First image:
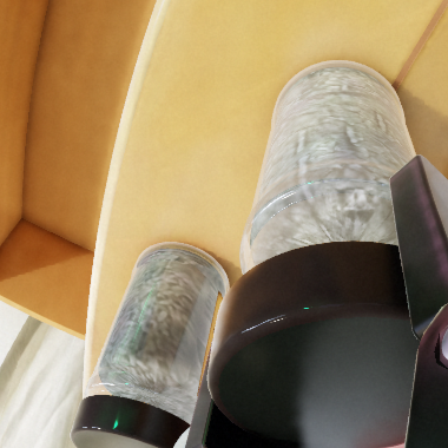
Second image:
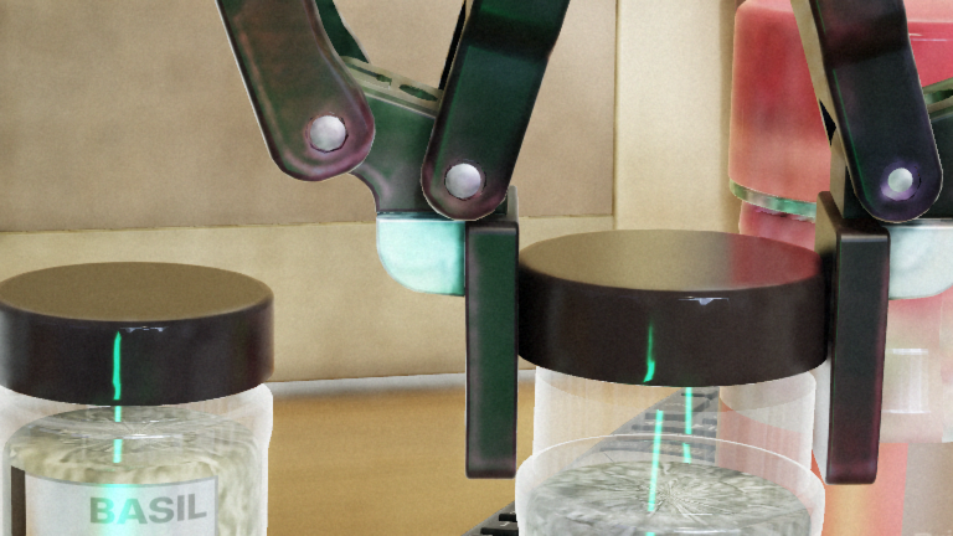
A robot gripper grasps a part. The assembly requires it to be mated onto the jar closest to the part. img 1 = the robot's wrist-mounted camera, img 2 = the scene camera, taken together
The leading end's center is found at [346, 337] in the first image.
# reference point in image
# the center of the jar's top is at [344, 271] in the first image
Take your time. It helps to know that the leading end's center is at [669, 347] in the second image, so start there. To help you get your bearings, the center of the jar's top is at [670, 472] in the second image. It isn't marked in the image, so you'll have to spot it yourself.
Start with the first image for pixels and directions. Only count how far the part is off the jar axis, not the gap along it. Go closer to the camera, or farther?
Farther.
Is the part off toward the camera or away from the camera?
toward the camera
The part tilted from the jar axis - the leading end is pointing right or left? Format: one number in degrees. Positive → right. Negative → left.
-1
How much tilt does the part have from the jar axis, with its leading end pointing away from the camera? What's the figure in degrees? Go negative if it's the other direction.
1
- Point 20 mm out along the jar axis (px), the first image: [349, 348]
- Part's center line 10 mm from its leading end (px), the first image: [350, 384]
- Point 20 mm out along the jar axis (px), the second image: [677, 337]
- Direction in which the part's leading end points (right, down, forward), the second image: [-0.01, 0.98, 0.21]
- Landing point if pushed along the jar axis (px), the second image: [663, 475]
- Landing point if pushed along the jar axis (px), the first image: [342, 263]
